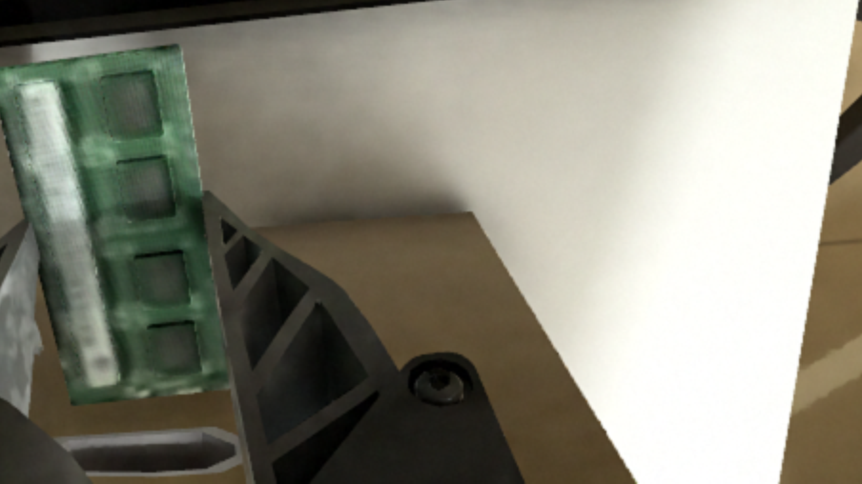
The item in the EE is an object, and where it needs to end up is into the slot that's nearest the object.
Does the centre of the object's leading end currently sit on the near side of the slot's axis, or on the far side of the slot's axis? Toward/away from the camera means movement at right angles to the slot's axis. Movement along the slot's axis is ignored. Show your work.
Leading end at (150, 396), slot at (139, 453)
Gap along the axis ≈ 10.7 mm
Pushed straight in, it lands at (156, 444)
Its miss has a component of 7.4 px to the far side
Scale that way ≈ 4.01 px/mm
Offset = 7.4 / 4.01 = 1.8 mm
So: Far side
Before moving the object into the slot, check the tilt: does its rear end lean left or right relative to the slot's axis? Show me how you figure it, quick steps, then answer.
Leading end at (150, 396)
50 mm back along its center line: (103, 155)
If it were straight, that would be at (121, 139)
The difference has a component of 20.0 px left
At about 6.45 px/mm, that's 20.0 / 6.45 = 3.1 mm
Its rear end leans asin(3.1 / 50) = 4° that way, so its leading end points right
So: Left
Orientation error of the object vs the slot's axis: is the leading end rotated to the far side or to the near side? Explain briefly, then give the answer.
Leading end at (150, 396)
50 mm back along its center line: (103, 155)
If it were straight, that would be at (121, 139)
The difference has a component of 12.5 px to the near side
At about 2.72 px/mm, that's 12.5 / 2.72 = 4.6 mm
Its rear end leans asin(4.6 / 50) = 5° that way, so its leading end points to the far side
So: Far side
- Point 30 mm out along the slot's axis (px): (122, 312)
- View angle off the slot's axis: 48°
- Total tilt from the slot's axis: 6°
